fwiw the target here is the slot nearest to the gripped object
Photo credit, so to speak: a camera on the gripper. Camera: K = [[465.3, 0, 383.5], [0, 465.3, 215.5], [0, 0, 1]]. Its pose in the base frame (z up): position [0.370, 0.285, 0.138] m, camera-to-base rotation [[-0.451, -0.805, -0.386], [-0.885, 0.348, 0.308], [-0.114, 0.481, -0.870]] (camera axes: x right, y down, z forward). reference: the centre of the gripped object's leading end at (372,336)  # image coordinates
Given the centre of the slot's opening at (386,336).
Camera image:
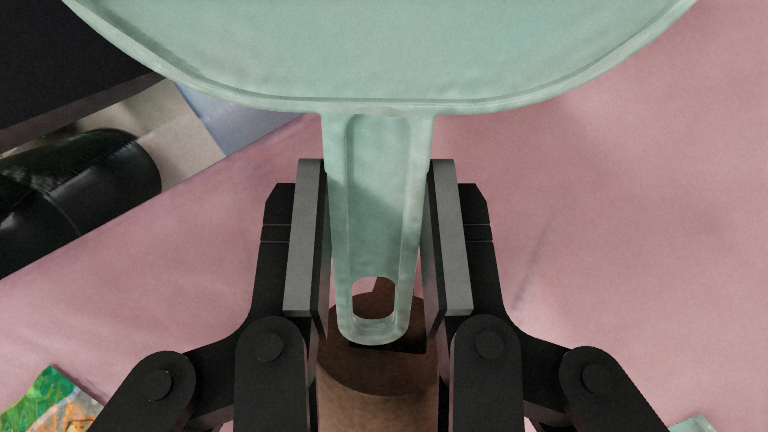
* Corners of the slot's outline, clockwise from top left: (349,319), (427,327), (426,354), (342,346)
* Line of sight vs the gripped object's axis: 36.3°
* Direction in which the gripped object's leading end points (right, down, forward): [-0.03, 0.77, 0.63]
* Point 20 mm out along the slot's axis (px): (388,286)
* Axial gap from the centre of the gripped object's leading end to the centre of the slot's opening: 1.8 mm
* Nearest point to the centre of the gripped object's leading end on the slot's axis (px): (386,332)
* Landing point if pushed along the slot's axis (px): (372,340)
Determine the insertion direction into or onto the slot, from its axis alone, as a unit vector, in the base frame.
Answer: [-0.88, 0.48, 0.00]
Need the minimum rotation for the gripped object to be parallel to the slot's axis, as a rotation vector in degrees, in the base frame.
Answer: [5, 9, 1]
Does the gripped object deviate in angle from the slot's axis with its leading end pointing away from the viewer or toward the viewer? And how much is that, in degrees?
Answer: 10.1° away
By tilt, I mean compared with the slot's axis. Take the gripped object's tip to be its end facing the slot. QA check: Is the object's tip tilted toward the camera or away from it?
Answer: The tip is tilted 10.1° away from the camera.
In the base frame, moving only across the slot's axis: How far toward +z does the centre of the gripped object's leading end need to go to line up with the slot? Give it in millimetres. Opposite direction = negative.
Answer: -2.5
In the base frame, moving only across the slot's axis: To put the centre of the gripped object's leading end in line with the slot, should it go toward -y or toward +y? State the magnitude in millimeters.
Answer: 3.5 mm -y
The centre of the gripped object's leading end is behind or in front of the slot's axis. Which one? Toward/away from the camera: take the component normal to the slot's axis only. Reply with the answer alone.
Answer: In front
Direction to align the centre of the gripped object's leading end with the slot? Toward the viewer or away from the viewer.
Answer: Away
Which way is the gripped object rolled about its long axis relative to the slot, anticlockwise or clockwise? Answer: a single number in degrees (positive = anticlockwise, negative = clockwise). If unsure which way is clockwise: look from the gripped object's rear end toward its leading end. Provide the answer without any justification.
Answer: 8.5
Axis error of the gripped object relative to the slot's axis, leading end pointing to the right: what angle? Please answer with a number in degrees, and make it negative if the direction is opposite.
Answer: -0.2
